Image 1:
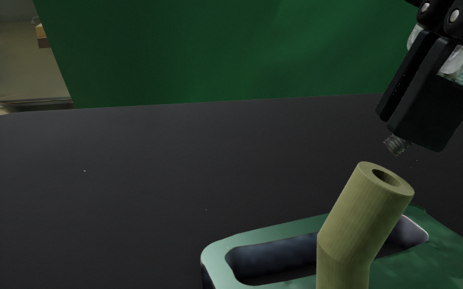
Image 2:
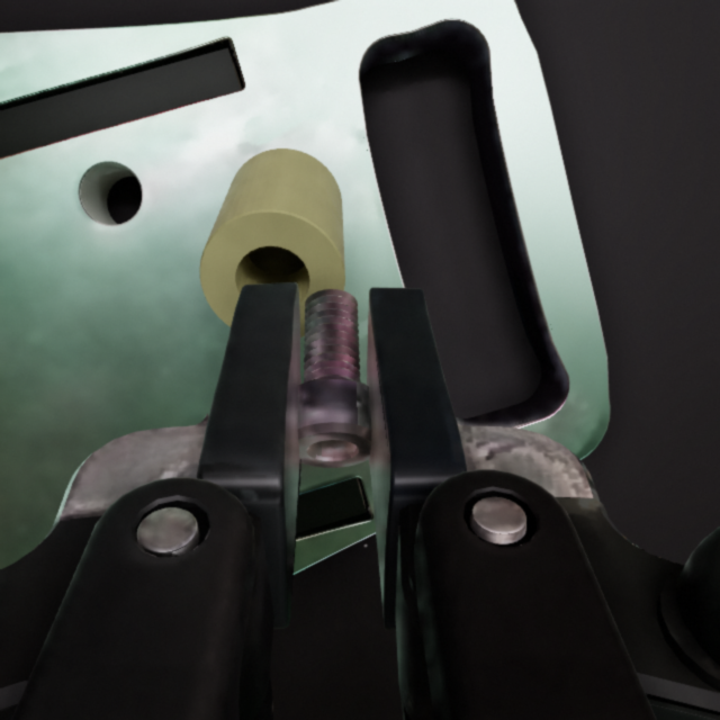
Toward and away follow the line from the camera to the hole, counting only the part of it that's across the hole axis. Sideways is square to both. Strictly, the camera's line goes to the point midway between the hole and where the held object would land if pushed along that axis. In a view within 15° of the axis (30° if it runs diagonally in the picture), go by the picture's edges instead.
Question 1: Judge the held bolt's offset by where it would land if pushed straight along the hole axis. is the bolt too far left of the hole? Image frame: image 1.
yes
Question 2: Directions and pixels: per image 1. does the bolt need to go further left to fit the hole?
no
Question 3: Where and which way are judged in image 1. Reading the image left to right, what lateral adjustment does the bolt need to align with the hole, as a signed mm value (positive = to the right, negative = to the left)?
+4.3 mm
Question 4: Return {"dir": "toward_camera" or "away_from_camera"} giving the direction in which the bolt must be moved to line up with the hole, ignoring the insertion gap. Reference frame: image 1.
{"dir": "toward_camera"}
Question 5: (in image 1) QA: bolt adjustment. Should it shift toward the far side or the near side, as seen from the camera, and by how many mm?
Near side, 8.2 mm
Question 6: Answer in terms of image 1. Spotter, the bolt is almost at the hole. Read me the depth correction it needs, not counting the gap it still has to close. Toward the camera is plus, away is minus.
+8.2 mm
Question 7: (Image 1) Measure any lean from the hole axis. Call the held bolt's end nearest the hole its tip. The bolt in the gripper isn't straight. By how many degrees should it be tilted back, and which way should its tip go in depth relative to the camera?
13°, tip away from the camera
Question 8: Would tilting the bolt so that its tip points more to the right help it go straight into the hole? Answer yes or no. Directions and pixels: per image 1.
yes
